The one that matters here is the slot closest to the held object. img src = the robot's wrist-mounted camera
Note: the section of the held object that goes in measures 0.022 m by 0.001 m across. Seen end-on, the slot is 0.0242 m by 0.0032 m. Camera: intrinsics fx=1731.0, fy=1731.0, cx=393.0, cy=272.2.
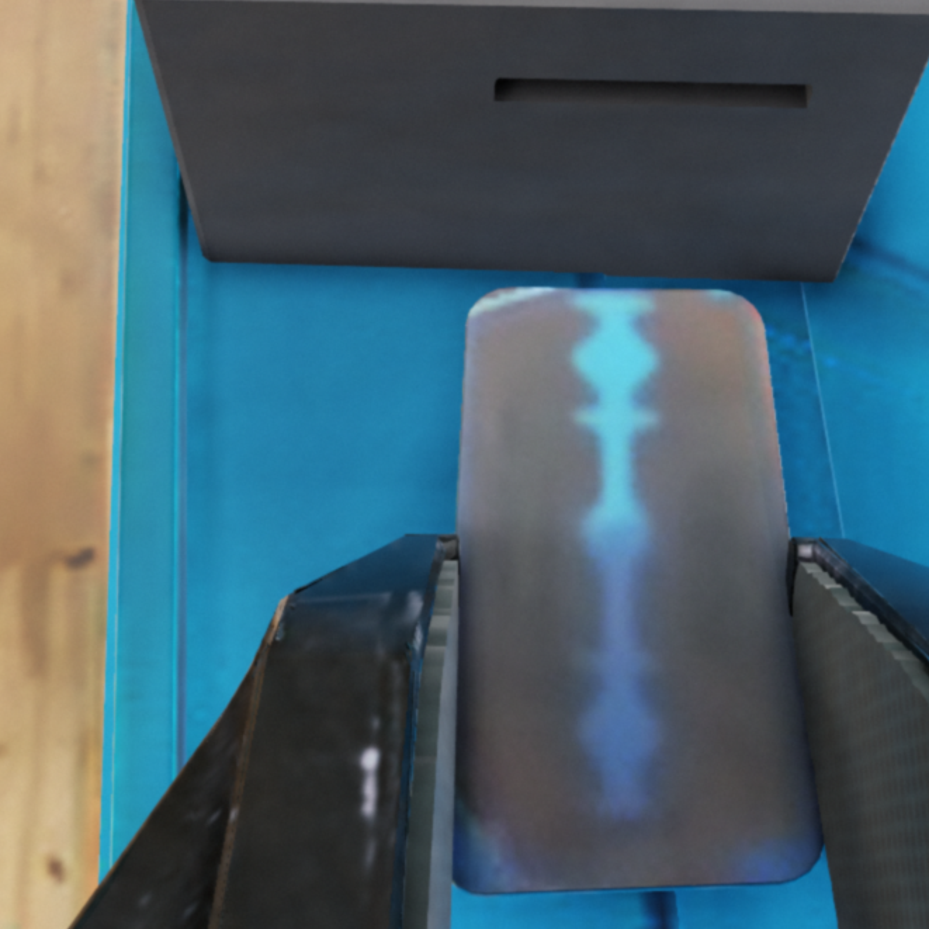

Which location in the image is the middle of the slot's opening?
(652, 93)
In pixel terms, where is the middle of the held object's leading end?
(614, 289)
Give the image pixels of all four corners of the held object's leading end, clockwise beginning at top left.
(475, 282), (755, 288), (753, 296), (475, 289)
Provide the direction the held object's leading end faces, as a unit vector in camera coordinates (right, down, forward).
[0.05, -0.86, 0.51]
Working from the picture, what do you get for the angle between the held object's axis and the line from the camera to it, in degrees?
60
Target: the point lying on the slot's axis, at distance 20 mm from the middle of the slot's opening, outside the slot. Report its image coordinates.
(658, 327)
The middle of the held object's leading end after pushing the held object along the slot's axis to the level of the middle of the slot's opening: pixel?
(611, 66)
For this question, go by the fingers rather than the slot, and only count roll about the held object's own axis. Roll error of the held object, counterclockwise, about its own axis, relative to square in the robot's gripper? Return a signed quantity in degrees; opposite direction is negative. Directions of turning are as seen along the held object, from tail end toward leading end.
0
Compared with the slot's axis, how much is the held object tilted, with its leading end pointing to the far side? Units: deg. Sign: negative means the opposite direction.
3
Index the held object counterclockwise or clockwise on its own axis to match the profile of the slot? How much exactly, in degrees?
1° clockwise
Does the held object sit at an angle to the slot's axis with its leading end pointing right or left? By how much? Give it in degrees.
0°
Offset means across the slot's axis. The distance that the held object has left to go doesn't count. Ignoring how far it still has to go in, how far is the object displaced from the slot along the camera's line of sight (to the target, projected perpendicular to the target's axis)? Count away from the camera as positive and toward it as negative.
-3.8 mm
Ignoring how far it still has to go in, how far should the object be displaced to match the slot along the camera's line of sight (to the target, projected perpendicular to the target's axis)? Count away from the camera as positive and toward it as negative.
+3.8 mm
